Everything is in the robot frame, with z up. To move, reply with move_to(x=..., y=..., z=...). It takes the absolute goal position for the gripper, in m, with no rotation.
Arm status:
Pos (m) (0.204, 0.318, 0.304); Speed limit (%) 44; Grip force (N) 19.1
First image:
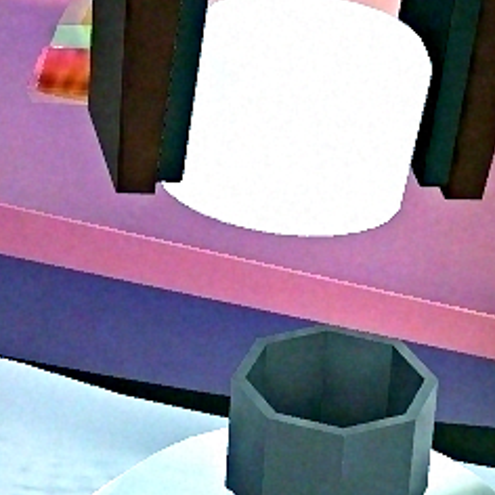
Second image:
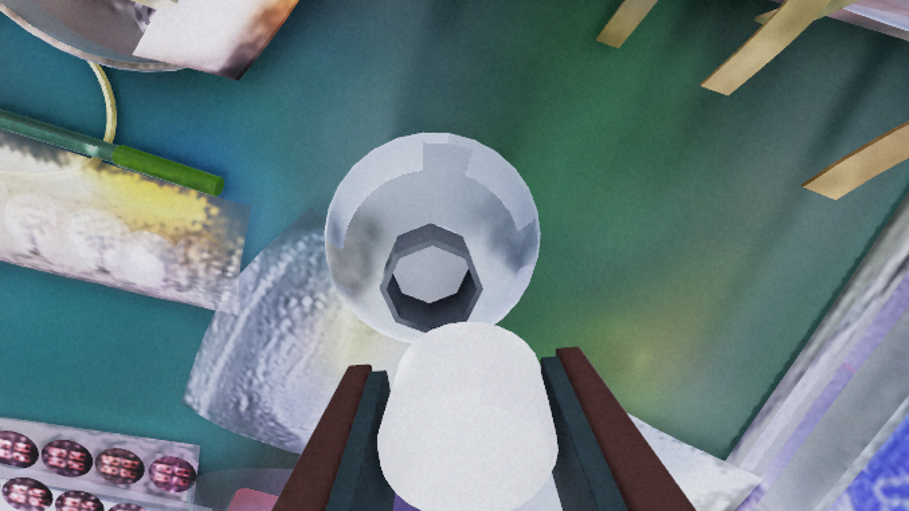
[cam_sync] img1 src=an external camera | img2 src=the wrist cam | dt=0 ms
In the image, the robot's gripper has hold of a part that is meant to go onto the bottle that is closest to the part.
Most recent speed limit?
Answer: 44%
